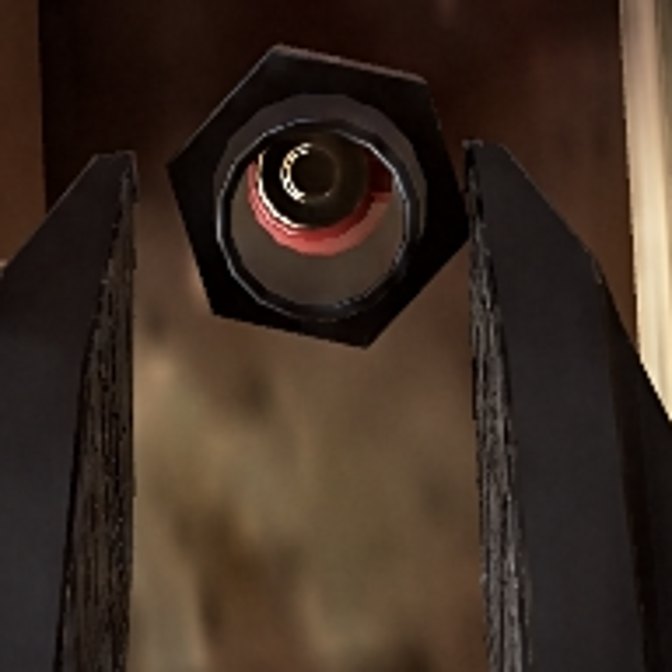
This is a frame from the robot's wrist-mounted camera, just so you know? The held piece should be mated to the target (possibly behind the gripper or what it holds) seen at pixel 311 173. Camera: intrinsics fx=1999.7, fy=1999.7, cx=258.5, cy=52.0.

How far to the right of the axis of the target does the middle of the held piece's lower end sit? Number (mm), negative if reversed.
1
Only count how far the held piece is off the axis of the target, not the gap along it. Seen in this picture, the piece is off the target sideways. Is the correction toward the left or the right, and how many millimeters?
Toward the left, 1 mm
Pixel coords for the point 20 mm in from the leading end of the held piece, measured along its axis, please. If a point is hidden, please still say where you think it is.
(318, 205)
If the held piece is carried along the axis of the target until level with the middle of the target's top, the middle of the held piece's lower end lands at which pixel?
(323, 180)
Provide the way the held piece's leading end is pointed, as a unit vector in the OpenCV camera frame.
[0.04, -0.03, 1.00]
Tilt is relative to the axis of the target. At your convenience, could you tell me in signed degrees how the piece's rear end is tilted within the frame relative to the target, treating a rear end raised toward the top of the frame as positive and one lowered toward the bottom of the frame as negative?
-5°
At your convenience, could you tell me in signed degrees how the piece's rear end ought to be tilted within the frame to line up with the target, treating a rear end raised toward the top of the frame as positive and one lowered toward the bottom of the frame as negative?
+5°
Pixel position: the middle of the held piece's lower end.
(320, 181)
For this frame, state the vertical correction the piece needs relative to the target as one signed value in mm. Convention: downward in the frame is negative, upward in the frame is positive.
+1 mm
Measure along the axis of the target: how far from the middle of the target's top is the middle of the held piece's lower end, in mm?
Can't tell exactly when looking along the axis: roughly 5 to 25 mm. A side view would help.
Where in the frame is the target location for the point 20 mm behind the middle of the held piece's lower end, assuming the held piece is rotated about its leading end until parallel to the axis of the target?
(315, 182)
